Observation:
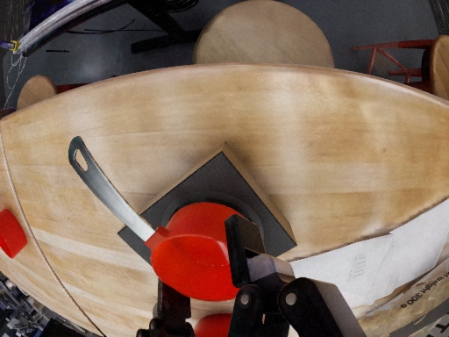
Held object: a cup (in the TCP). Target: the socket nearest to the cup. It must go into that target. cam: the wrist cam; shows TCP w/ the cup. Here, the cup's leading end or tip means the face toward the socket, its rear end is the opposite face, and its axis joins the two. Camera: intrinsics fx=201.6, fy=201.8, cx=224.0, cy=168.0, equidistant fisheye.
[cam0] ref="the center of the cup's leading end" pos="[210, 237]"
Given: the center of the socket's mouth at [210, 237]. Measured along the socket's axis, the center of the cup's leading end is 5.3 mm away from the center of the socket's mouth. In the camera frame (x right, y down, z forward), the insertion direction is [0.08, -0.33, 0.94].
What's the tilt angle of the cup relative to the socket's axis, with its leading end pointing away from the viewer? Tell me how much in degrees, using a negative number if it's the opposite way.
-2.8

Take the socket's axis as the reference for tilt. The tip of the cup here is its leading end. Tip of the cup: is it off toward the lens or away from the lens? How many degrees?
Toward the lens, 2.8°

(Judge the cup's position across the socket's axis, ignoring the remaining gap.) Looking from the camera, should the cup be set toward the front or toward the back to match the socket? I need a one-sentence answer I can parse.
It should be set toward the back.

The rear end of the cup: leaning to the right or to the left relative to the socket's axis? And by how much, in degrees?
1.1° left
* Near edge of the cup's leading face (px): [218, 202]
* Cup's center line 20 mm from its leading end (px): [205, 258]
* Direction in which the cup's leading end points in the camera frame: [0.11, -0.37, 0.92]
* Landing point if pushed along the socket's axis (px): [212, 233]
